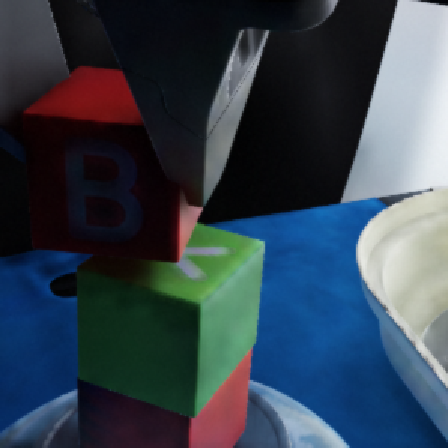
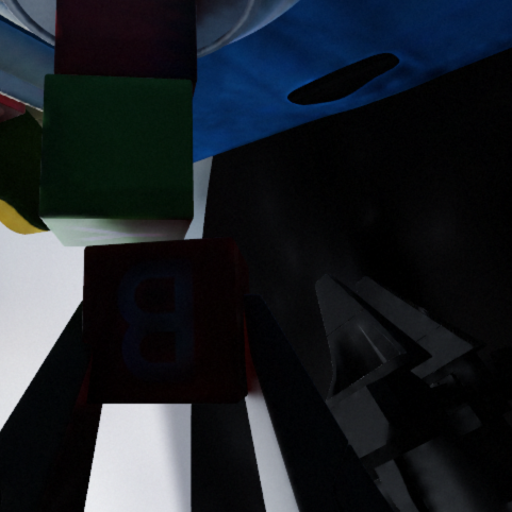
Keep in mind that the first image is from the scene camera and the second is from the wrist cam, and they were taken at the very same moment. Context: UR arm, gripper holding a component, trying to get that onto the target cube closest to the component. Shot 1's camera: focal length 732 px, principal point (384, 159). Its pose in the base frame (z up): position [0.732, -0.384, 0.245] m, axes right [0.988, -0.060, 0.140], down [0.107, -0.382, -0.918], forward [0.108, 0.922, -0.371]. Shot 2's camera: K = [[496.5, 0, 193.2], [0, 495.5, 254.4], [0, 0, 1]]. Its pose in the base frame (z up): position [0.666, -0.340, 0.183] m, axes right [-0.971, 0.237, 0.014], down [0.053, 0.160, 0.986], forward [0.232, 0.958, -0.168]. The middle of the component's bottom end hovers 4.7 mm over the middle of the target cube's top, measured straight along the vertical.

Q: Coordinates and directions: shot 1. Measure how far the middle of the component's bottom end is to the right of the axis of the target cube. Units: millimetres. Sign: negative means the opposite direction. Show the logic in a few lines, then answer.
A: Leading end at (127, 221), target cube at (176, 252)
Gap along the axis ≈ 4.7 mm
Pushed straight on, it lands at (127, 240)
Its miss has a component of 49.4 px to the left
Scale that way ≈ 4.75 px/mm
Offset = 49.4 / 4.75 = 10.4 mm
=> -10.4

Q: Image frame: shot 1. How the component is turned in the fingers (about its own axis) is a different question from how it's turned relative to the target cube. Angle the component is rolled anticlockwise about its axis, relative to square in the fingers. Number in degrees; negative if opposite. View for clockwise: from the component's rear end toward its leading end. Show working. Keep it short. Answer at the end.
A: Across its leading end, its midline runs from (59, 214) to (195, 228)
Square in the fingers, that would run from (66, 207) to (190, 235)
So it's rolled about 12° anticlockwise
=> 12

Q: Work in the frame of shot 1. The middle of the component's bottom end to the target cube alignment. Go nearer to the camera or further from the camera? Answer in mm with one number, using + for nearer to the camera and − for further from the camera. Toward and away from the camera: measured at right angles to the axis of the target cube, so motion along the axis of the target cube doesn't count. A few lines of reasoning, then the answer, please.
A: Shot 1: leading end at (127, 221), target cube at (176, 252)
Shot 2: leading end at (174, 255), target cube at (120, 235)
Let g be the gap along the axis, d the offset away from shot 1's camera, and s the offset to the right in shot 1
s ≈ -10.4 mm
In shot 1 it looks 6.7 mm out along the axis: 0.86 g + 0.5 d + 0.02 s = 6.7
In shot 2 it looks 11.7 mm across the axis (right is positive): 0.56 d - 0.83 s = 11.7
Solving: g = 4.8 mm, d = 5.5 mm
=> 5.5

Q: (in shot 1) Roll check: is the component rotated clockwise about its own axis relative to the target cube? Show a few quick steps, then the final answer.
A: Across its leading end, its midline runs from (59, 214) to (195, 228)
Matched to the target cube, that would run from (70, 205) to (187, 238)
So it's rolled about 17° anticlockwise
=> No

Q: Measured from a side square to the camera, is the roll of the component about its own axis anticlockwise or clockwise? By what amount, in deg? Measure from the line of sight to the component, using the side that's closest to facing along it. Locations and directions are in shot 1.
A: Clockwise, 17°

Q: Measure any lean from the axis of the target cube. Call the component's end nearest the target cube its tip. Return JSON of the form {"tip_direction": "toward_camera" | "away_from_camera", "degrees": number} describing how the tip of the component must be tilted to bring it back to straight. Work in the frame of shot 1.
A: {"tip_direction": "toward_camera", "degrees": 2}

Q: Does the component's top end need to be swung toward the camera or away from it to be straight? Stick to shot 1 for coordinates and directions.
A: The top end needs to be swung away from the camera.
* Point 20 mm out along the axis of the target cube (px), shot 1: (179, 169)
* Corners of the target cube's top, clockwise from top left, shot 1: (74, 265), (155, 209), (266, 240), (202, 304)
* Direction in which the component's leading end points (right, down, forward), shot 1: [-0.13, 0.90, 0.41]
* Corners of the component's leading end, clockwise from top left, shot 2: (82, 244), (233, 235), (248, 264), (131, 271)
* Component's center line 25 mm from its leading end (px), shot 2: (175, 374)
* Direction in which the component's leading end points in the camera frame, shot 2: [-0.02, -0.98, 0.21]
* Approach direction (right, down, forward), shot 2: [-0.01, -0.99, 0.17]
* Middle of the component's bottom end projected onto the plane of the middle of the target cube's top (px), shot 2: (174, 234)
